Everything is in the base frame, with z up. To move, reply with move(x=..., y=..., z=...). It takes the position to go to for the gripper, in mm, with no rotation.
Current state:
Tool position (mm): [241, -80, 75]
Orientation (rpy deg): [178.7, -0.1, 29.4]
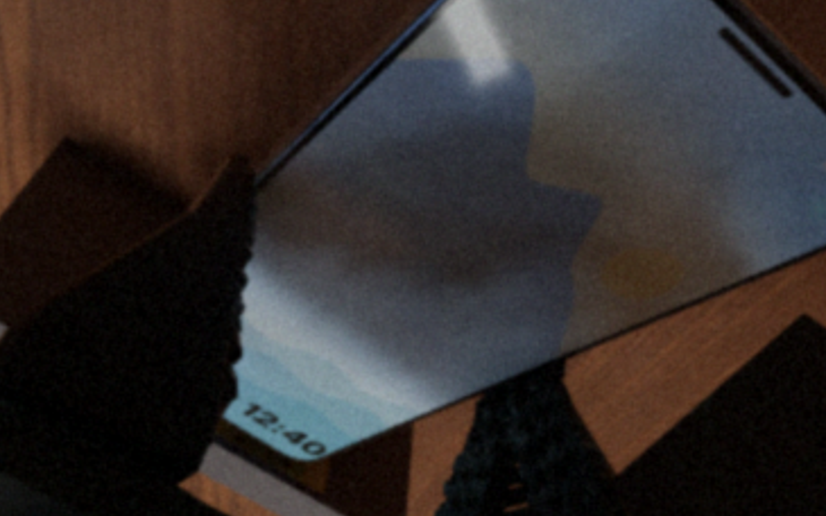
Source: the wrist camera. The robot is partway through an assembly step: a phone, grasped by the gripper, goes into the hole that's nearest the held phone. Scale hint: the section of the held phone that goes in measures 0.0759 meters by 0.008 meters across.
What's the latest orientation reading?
[178.7, -0.1, 29.4]
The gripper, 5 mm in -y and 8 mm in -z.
move(x=241, y=-85, z=67)
